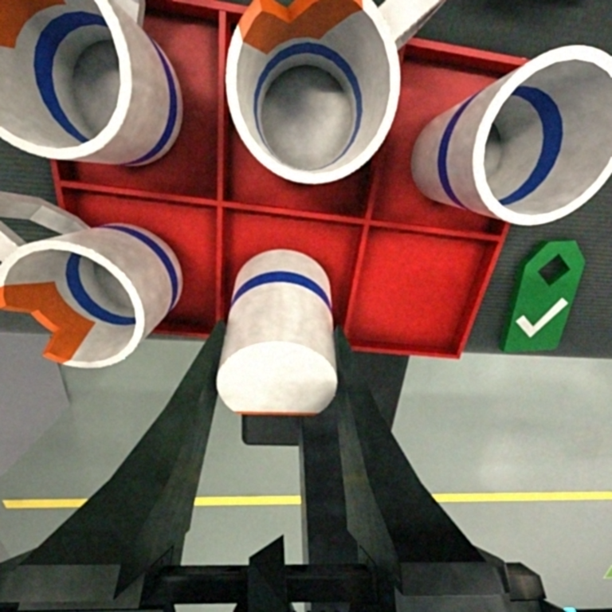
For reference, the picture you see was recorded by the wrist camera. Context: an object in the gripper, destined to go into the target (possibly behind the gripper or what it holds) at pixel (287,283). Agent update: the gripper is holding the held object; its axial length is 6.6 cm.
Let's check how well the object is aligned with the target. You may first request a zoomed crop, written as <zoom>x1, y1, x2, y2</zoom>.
<zoom>170, 110, 490, 430</zoom>
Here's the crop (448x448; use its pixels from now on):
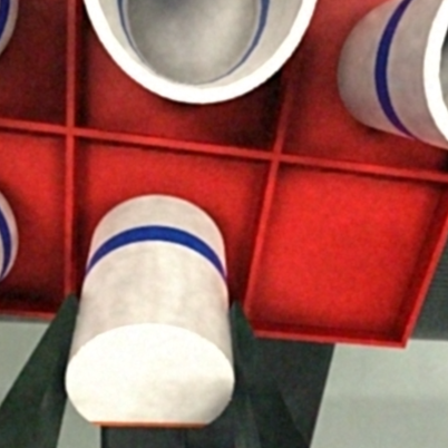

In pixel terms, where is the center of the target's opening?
[165, 242]

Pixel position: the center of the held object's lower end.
[158, 256]

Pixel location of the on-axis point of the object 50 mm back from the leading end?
[153, 346]

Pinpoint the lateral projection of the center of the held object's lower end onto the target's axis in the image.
[164, 249]

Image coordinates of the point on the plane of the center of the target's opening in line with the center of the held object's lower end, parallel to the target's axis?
[158, 248]

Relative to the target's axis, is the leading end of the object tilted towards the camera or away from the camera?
Towards

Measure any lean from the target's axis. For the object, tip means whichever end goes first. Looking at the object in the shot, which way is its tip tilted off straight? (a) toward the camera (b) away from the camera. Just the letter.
a

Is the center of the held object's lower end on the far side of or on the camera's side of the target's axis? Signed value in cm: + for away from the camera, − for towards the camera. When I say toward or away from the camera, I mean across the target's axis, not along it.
0.30

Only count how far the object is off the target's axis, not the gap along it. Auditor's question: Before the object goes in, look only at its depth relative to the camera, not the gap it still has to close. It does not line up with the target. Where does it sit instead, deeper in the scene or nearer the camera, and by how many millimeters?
Deeper in the scene, 3.0 mm

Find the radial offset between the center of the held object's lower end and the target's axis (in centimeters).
0.39 cm
